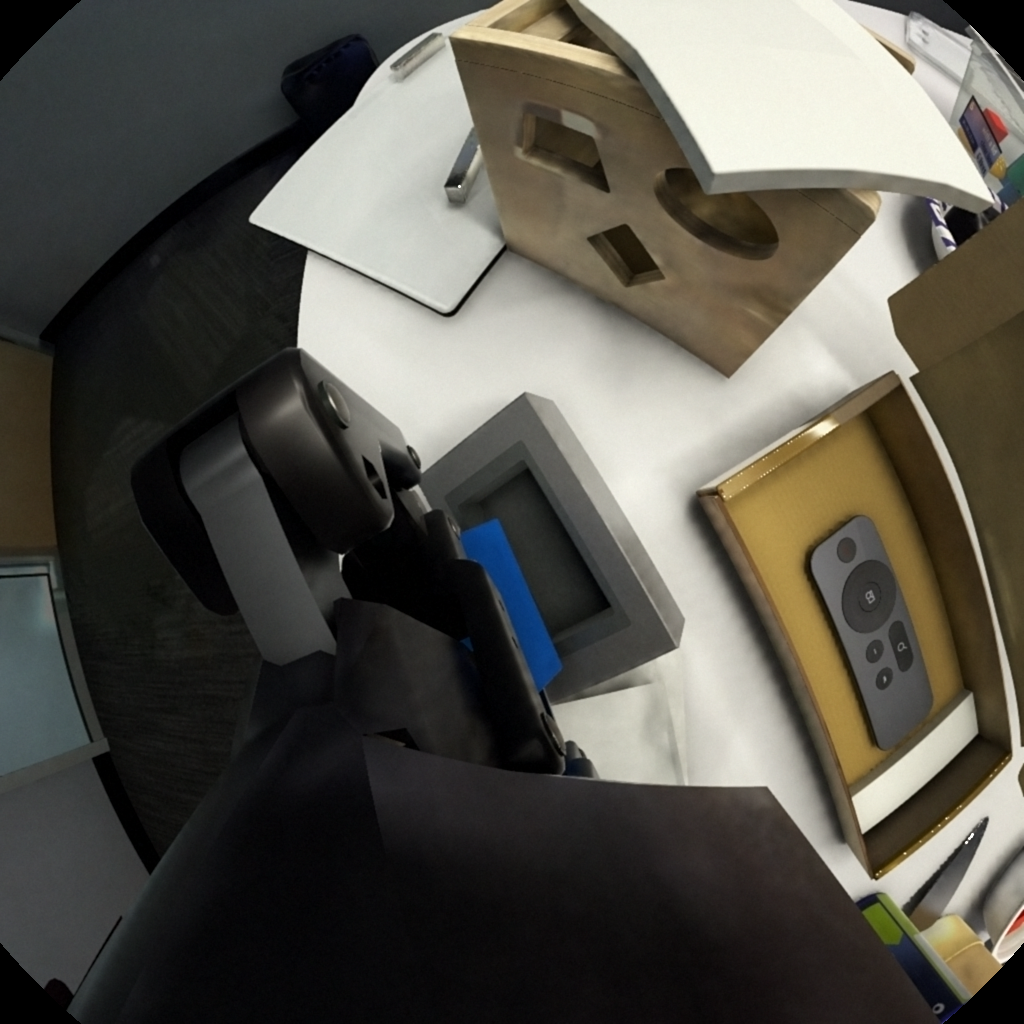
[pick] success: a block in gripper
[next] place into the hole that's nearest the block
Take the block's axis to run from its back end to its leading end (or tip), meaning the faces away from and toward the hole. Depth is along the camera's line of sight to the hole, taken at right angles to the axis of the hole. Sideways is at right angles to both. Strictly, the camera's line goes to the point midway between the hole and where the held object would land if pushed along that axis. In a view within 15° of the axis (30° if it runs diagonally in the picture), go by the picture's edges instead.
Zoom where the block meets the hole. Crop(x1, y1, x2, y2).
crop(190, 360, 690, 860)
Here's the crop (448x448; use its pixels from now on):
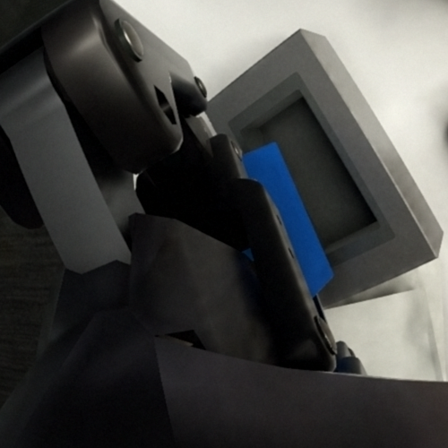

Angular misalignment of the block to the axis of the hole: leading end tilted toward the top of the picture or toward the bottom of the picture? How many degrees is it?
2° up

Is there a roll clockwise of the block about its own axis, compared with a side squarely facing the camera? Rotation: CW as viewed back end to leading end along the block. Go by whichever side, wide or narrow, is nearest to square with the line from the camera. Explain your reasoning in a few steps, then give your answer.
Across its leading end, its midline runs from [250, 151] to [307, 279]
Square to the camera, that would run from [239, 159] to [321, 275]
So it's rolled about 15° clockwise
Answer: Yes

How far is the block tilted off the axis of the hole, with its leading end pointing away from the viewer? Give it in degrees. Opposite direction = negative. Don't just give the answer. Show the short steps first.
If it were straight, the block would be seen about 32° from end-on
It's seen about 42° from end-on
Its back end leans 42 - 32 = 10° away from the viewer, so its leading end points toward the viewer
Answer: -10

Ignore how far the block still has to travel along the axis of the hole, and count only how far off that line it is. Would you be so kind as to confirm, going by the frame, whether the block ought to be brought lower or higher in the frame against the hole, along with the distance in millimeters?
Higher, 8.3 mm

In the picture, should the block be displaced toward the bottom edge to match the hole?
No

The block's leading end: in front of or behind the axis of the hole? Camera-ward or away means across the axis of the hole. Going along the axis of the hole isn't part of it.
Behind

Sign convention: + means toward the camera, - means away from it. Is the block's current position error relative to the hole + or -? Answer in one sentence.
The error is -.

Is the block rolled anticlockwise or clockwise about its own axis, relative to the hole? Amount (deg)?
10° clockwise

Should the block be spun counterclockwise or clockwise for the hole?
Counterclockwise

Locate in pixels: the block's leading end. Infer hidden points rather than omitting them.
[279, 217]

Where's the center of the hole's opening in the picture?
[306, 177]

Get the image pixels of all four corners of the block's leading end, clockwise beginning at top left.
[227, 161], [276, 140], [335, 275], [282, 283]

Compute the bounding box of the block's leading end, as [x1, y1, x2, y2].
[227, 140, 335, 283]

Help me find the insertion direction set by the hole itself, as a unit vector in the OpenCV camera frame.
[0.42, -0.11, 0.90]

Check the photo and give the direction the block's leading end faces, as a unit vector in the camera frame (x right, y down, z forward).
[0.53, -0.23, 0.81]

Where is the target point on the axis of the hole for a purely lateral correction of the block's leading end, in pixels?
[302, 179]

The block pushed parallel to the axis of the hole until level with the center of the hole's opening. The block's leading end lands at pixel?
[284, 214]
